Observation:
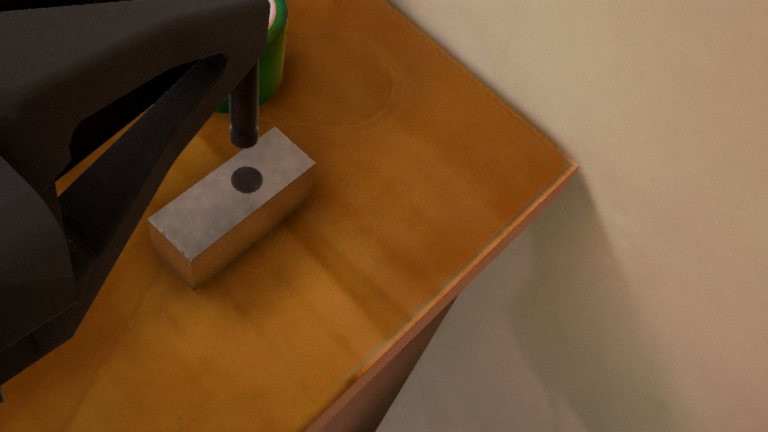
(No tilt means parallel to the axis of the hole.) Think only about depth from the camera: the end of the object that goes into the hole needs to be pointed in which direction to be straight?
Away from the camera
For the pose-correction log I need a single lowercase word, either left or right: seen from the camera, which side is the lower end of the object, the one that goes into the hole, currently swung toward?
right
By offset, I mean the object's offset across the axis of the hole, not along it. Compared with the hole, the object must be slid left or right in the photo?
Right
